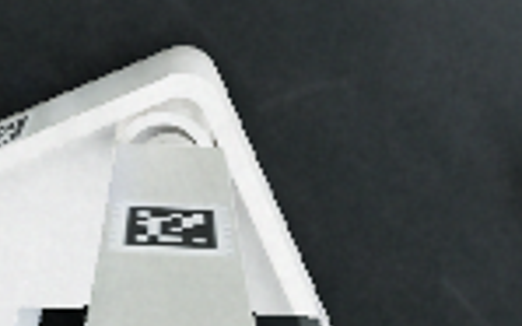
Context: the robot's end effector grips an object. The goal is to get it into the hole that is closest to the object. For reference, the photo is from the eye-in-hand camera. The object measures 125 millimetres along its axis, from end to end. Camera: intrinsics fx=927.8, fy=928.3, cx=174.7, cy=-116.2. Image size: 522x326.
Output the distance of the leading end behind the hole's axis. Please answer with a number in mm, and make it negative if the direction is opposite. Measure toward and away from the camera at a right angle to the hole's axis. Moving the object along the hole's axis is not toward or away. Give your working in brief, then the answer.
Leading end at (169, 164), hole at (163, 161)
Gap along the axis ≈ 10.4 mm
Pushed straight in, it lands at (169, 151)
Its miss has a component of 10.1 px toward the viewer
Scale that way ≈ 3.05 px/mm
Offset = 10.1 / 3.05 = 3.3 mm
=> -3.3
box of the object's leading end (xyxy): [136, 132, 201, 196]
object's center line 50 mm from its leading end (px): (168, 236)
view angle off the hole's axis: 23°
